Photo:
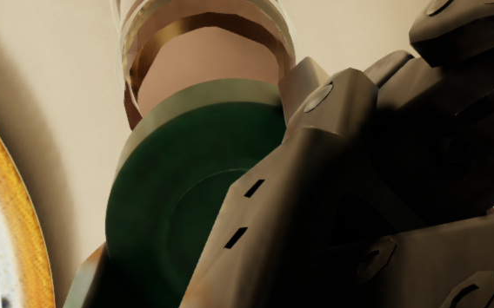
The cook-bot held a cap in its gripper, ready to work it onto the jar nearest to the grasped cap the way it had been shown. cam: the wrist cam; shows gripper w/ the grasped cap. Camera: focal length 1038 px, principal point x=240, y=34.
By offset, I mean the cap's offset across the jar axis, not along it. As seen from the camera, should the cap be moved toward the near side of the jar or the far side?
near
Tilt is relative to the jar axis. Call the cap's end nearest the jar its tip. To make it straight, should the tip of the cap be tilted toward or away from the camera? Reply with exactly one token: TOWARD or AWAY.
TOWARD
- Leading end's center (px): x=232, y=190
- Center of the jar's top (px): x=211, y=99
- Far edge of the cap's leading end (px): x=251, y=295
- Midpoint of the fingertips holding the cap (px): x=234, y=203
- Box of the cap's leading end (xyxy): [113, 77, 348, 297]
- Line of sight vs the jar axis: 19.9°
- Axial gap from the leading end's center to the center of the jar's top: 33.0 mm
